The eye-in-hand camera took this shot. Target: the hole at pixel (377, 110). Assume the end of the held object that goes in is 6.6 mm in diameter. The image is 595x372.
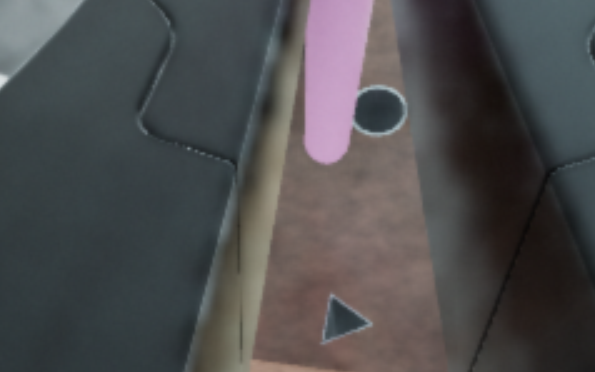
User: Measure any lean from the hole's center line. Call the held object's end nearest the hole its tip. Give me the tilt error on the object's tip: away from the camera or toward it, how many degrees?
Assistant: Away from the camera, 2°

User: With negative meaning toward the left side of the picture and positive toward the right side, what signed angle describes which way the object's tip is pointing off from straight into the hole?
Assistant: -6°

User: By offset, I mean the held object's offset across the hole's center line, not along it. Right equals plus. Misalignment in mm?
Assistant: -7 mm

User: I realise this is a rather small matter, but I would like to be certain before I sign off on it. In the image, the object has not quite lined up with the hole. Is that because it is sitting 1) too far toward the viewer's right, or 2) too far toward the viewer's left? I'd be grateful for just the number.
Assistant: 2

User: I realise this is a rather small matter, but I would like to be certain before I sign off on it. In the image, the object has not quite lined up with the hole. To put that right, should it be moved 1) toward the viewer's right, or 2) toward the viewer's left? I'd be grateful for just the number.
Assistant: 1

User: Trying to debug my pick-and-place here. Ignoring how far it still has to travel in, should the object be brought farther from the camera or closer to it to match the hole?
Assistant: Farther
